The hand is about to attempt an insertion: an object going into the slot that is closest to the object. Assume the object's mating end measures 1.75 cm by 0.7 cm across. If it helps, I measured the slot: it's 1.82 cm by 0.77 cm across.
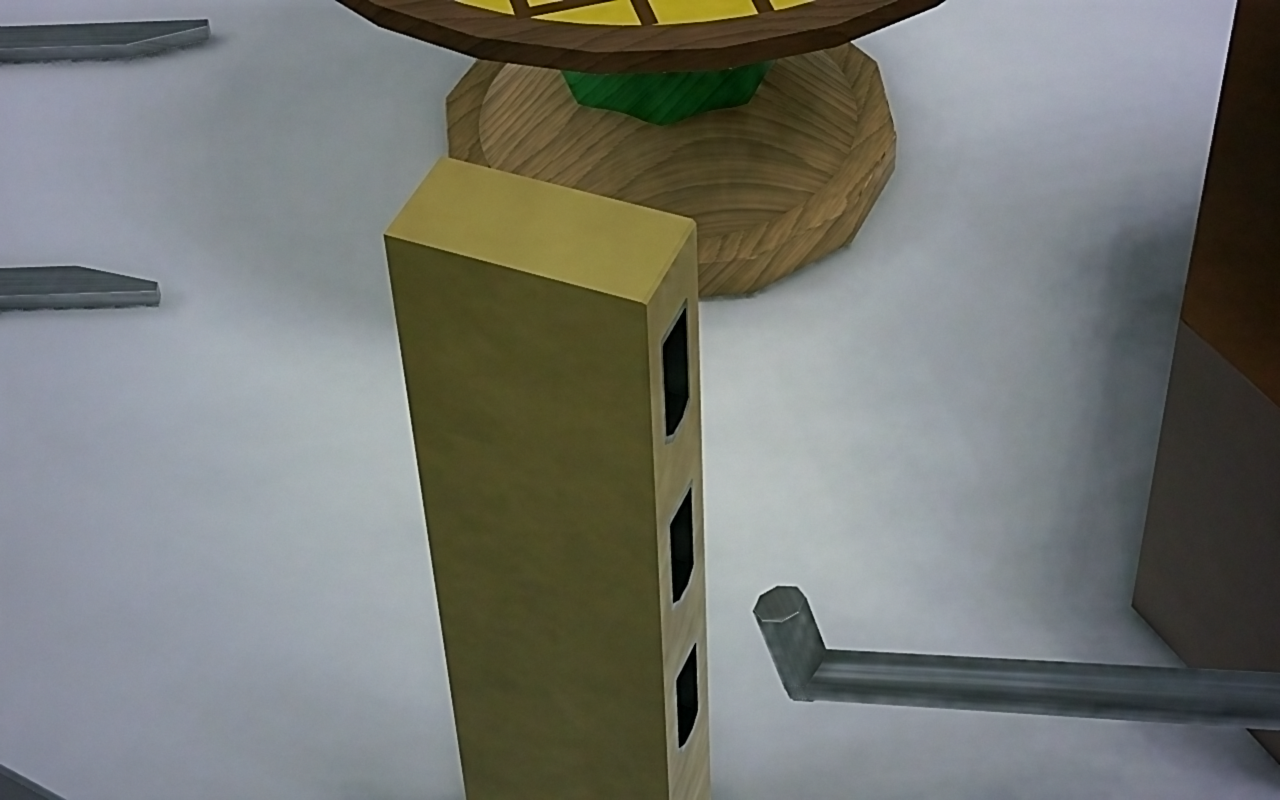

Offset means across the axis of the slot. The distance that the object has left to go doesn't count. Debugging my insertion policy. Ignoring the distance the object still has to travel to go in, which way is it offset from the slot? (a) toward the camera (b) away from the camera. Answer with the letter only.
b
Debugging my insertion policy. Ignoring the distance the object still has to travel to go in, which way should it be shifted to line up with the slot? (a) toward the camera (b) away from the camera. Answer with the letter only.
a
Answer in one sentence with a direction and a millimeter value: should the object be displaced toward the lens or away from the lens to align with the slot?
It should be displaced 2.4 mm toward the lens.
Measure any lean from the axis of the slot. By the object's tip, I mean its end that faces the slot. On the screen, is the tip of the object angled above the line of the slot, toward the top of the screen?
No
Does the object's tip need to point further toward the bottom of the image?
No
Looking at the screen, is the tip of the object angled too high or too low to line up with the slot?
Too low
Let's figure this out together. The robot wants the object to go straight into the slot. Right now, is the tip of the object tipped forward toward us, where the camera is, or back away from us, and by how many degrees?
Back away from us, 12 degrees.
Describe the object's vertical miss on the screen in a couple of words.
Too far down
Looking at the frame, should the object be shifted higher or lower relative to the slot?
Higher
